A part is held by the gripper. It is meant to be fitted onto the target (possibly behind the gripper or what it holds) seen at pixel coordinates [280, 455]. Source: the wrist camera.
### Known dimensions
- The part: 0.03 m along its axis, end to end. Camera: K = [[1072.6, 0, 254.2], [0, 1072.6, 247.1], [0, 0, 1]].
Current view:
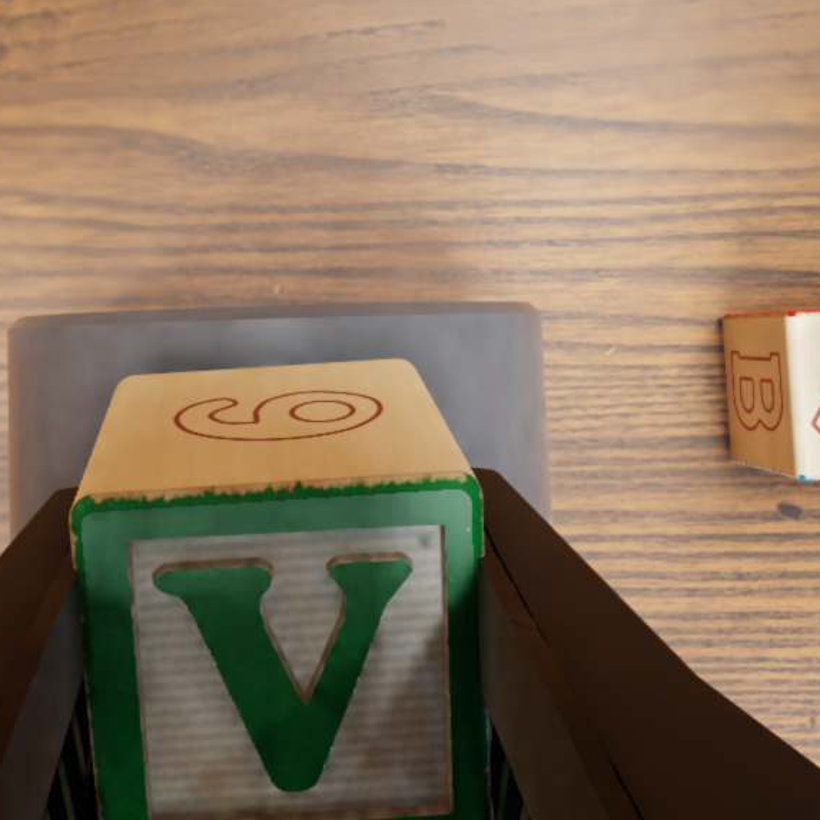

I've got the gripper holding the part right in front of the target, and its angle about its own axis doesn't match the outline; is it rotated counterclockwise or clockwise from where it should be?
It's rotated 2° counterclockwise from where it should be.
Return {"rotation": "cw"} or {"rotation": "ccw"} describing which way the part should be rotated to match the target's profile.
{"rotation": "cw"}
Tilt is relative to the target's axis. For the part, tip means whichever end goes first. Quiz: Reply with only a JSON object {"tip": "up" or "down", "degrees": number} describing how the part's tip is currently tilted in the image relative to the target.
{"tip": "up", "degrees": 15}
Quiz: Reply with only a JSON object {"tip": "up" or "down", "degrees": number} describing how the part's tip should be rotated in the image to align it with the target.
{"tip": "down", "degrees": 15}
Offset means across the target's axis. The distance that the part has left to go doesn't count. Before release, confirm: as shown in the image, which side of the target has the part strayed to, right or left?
Left
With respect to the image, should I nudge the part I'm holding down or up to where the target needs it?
up
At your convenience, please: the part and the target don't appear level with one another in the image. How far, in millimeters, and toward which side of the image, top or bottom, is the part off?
Toward the bottom, 3.8 mm
